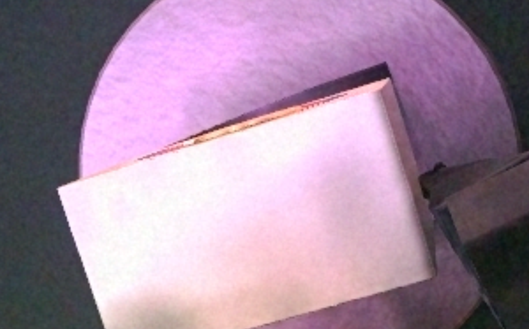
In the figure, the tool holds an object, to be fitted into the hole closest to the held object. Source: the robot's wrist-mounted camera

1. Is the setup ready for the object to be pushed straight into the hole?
No. Roll the object 4° counterclockwise, as seen from its tail end. Then push it straight in.
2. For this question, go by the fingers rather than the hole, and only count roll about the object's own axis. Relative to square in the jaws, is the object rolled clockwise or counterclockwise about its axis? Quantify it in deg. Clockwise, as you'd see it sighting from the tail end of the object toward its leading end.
8° clockwise
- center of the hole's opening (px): x=295, y=177
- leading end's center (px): x=286, y=186
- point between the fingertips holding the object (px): x=314, y=277
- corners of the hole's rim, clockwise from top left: x=153, y=149, x=385, y=58, x=440, y=205, x=209, y=289
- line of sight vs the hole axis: 10°
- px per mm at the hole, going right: 6.0
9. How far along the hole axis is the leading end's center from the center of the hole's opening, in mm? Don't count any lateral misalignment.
Can't tell exactly when looking along the axis: probably 10 to 28 mm. A look from the side would settle it.
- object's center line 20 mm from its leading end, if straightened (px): x=266, y=207
